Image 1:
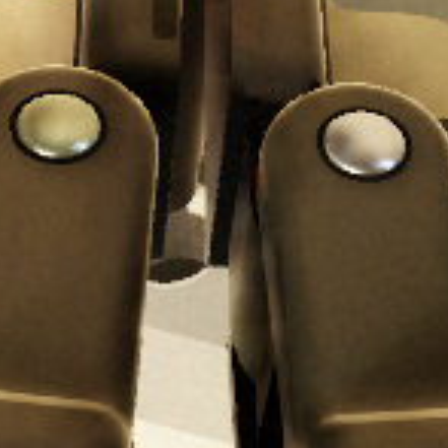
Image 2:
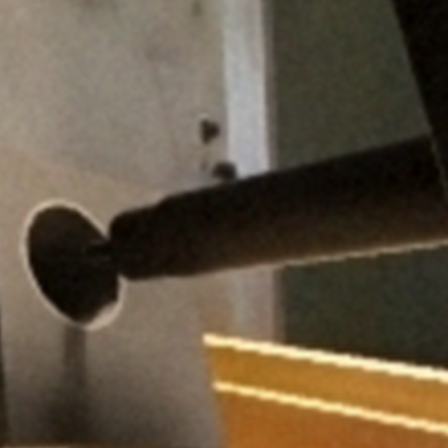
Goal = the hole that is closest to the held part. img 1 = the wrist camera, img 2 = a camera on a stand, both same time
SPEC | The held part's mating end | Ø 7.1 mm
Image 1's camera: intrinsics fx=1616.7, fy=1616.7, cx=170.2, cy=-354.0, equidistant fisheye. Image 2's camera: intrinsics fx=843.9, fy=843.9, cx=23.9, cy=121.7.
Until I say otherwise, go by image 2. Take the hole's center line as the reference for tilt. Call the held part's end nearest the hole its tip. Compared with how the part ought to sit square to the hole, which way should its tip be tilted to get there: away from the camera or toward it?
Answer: Toward it
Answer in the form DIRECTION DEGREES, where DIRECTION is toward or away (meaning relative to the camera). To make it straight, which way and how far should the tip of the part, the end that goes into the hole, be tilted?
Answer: toward 10
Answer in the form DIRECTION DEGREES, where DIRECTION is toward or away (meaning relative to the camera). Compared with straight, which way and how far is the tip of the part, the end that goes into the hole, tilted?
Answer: away 10
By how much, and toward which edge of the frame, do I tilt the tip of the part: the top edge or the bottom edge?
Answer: 11° toward the bottom edge
